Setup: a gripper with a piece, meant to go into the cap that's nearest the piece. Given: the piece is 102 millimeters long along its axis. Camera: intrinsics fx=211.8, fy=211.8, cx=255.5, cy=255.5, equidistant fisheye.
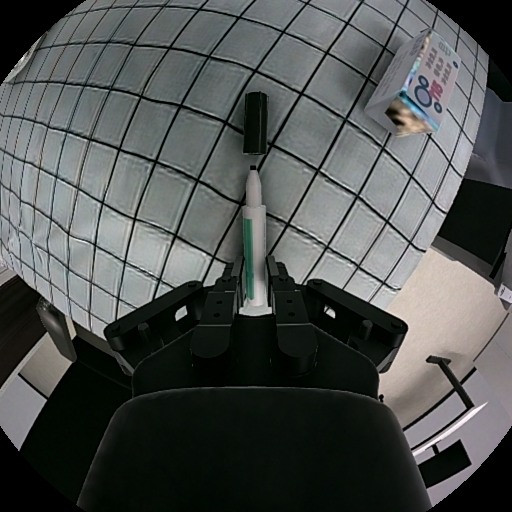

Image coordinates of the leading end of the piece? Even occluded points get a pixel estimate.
[253, 165]

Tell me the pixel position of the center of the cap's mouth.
[254, 154]

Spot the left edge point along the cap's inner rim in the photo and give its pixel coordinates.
[246, 154]

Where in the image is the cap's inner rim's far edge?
[254, 154]

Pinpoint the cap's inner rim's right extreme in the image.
[262, 154]

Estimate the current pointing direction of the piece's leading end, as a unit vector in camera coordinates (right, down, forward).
[-0.02, -0.93, -0.37]

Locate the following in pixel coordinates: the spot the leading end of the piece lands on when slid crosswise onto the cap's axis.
[254, 165]

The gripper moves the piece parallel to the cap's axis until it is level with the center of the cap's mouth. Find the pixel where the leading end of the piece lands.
[253, 154]

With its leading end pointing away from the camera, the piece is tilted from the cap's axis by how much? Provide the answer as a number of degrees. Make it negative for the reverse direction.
1.1

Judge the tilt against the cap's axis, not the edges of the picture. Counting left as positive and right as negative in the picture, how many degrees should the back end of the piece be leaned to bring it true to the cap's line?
3.1°

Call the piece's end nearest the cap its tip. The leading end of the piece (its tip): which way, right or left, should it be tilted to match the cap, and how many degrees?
Right, 3.1°
